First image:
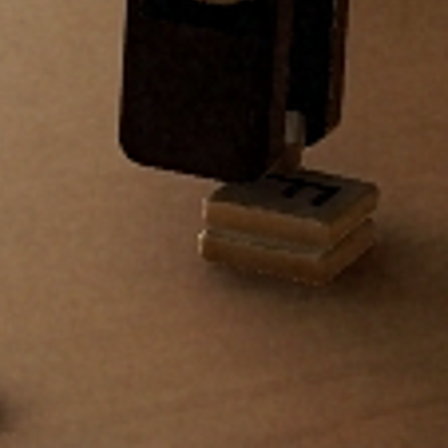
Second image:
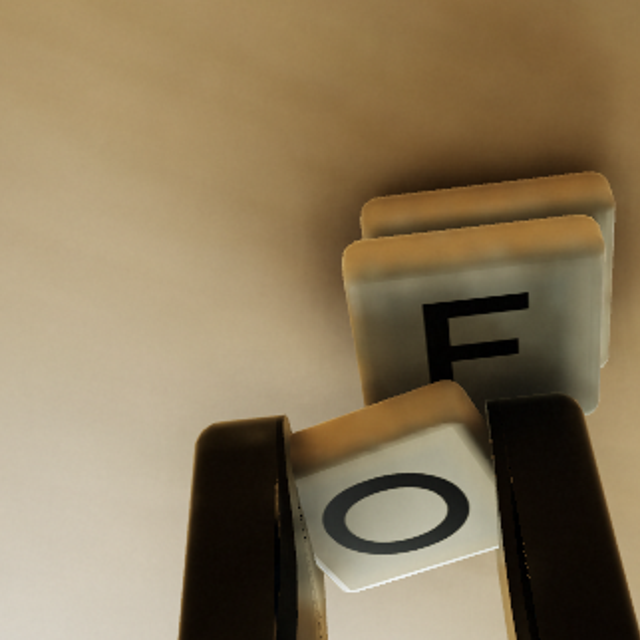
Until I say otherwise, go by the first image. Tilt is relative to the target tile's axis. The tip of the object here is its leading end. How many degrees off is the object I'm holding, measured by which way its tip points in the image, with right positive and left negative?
2°

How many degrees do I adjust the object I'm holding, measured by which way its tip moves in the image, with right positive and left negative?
-2°

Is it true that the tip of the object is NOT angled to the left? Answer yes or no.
yes

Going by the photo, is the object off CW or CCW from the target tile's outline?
It's off 20° CCW.

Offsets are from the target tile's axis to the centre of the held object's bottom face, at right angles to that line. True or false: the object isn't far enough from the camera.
False

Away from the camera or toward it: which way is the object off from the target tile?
away

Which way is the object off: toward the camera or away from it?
Away from the camera, 11.7 mm.

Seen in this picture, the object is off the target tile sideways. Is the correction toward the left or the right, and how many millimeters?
Toward the right, 8.0 mm

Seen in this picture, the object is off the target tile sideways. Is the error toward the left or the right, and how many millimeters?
Toward the left, 8.0 mm

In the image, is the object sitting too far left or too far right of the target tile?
Left
